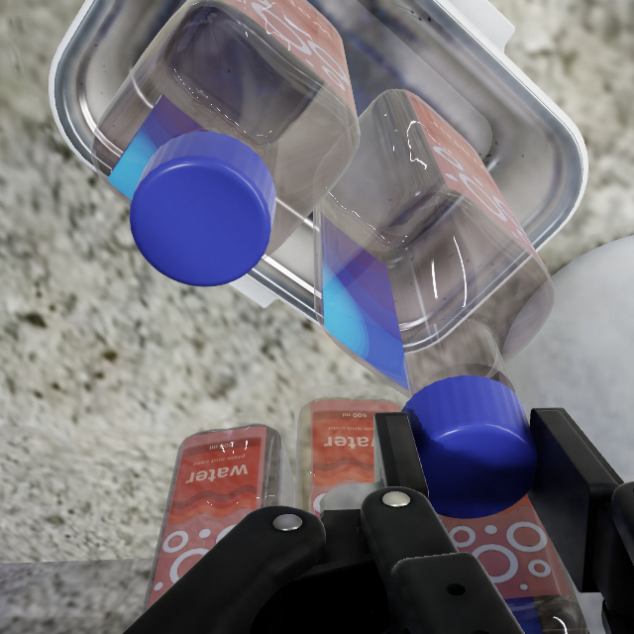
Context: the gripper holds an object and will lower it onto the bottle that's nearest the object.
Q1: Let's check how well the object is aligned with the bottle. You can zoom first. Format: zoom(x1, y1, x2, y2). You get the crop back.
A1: zoom(350, 320, 560, 530)
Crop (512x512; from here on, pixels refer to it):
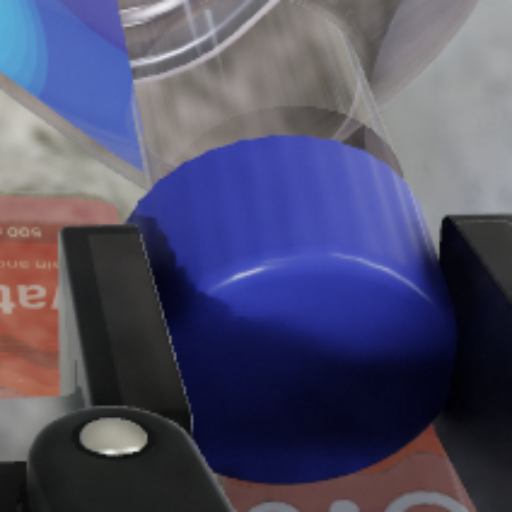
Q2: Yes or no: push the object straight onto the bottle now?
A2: No. Tilt the object's tail end 2° nearer to the camera, pivoting on its leading end. Shift the object 2.2 mm to the right. Then slide it straight on.
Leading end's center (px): [270, 258]
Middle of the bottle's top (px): [279, 209]
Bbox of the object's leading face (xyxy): [115, 135, 427, 370]
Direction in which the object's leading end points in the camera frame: [0.00, -0.55, 0.84]
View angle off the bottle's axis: 40°
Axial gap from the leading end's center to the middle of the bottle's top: 6.6 mm
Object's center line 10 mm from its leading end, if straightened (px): [289, 326]
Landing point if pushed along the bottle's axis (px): [259, 216]
